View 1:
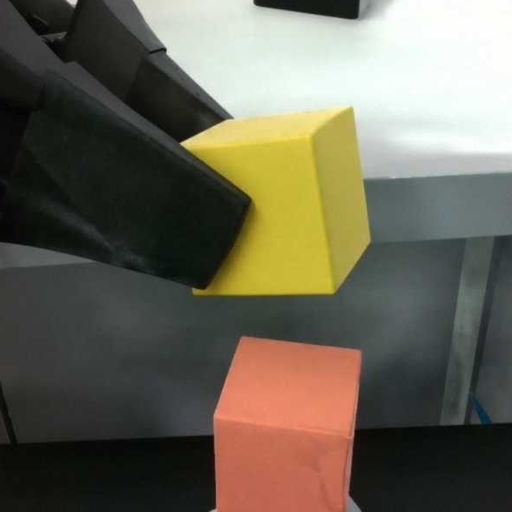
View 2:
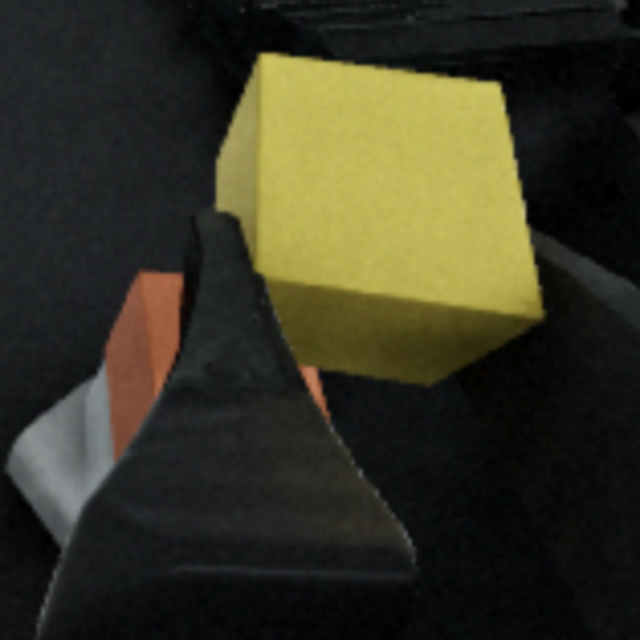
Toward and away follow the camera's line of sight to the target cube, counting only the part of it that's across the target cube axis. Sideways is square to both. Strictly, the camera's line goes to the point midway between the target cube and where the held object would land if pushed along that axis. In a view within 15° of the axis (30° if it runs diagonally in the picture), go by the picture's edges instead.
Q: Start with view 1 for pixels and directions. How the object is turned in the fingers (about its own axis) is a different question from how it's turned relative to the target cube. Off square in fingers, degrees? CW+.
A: +7°

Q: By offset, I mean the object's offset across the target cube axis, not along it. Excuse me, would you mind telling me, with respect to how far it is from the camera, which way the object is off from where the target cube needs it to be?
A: Too near the camera

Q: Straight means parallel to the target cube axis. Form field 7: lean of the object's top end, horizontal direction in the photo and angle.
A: Left, 10°

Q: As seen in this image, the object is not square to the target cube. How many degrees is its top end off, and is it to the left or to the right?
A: 10 degrees, to the left

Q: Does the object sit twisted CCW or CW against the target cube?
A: It sits twisted 10° CW.

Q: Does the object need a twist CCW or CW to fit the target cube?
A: It needs a 10° twist CCW.

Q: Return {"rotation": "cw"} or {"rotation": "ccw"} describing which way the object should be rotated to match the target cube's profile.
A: {"rotation": "ccw"}

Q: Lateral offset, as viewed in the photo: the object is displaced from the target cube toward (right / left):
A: Left

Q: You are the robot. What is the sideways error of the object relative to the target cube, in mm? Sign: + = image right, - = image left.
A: -2.4 mm

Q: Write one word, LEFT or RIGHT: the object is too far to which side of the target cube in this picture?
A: LEFT

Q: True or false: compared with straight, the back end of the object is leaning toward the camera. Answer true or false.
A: false

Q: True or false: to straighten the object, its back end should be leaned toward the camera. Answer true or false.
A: true

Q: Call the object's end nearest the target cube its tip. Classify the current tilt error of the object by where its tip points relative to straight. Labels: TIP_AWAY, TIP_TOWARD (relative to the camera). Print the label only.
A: TIP_TOWARD
